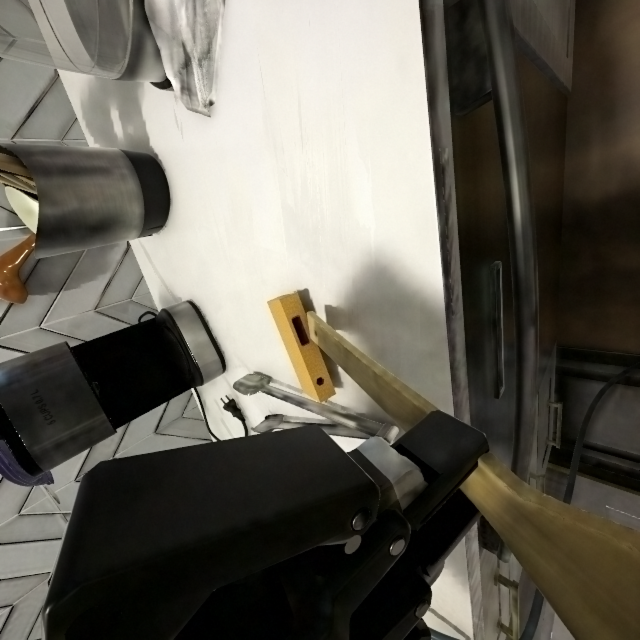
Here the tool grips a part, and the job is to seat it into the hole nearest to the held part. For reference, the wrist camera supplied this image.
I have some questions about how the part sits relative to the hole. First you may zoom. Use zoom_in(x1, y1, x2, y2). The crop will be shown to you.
zoom_in(270, 260, 390, 380)
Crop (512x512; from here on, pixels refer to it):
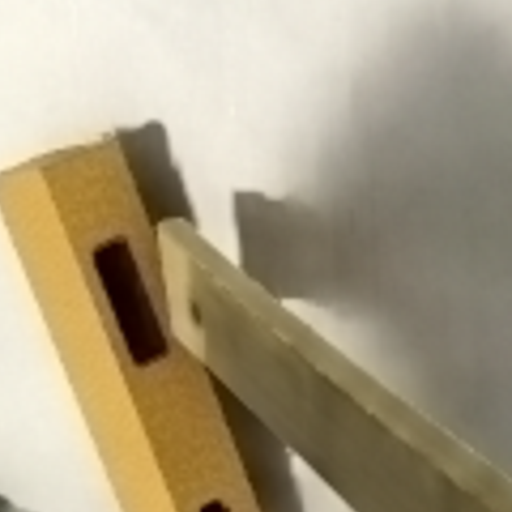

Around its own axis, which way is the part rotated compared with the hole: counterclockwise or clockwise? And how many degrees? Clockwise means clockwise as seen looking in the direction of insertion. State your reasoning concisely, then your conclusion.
Across its leading end, its midline runs from (162, 278) to (191, 272)
Matched to the hole, that would run from (163, 280) to (190, 269)
So it's rolled about 9° clockwise
Answer: Clockwise, 9°

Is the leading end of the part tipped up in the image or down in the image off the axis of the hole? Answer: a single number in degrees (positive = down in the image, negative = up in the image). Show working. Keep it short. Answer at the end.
Leading end at (177, 275)
50 mm back along its center line: (265, 351)
If it were straight, that would be at (290, 283)
The difference has a component of 70.4 px down in the image
At about 5.76 px/mm, that's 70.4 / 5.76 = 12.2 mm
Its rear end leans asin(12.2 / 50) = 14° that way, so its leading end points up in the image
Answer: -14

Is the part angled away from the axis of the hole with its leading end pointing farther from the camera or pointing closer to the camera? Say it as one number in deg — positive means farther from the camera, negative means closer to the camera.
3

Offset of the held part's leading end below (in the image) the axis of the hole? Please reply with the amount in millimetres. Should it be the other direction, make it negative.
-6.8

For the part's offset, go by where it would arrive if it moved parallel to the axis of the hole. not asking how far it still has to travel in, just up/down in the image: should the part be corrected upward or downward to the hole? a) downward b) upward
a

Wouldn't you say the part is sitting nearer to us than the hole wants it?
No

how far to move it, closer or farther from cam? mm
closer, 5.0 mm

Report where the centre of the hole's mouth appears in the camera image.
(130, 302)

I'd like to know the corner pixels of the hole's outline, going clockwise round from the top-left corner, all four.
(91, 253), (124, 238), (168, 350), (135, 366)

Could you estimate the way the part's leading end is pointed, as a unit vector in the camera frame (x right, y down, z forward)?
[-0.33, -0.25, 0.91]

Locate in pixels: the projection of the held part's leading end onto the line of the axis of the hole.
(151, 305)

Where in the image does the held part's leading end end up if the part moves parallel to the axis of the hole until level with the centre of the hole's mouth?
(154, 273)
